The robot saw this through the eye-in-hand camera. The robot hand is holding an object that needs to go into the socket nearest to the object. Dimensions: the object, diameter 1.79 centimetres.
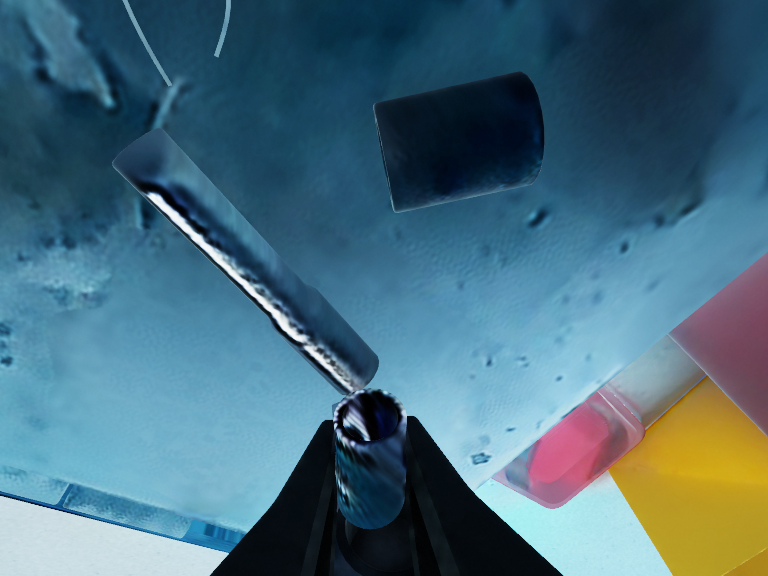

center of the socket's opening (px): (390, 522)
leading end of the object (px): (371, 494)
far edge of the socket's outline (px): (389, 480)
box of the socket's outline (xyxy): [345, 480, 435, 572]
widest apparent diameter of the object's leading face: 67 px
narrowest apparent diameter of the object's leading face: 66 px
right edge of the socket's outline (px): (435, 522)
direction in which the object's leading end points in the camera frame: [-0.01, 0.83, 0.56]
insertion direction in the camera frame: [-0.01, 0.87, 0.50]
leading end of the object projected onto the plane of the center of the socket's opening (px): (371, 501)
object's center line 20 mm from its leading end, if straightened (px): (370, 443)
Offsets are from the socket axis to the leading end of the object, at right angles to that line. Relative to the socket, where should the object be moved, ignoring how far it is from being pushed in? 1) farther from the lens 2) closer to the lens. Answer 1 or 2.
2
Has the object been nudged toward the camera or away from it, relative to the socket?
Away from it
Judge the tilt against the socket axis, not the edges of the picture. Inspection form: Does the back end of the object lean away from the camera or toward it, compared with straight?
The back end leans 4° toward the camera.
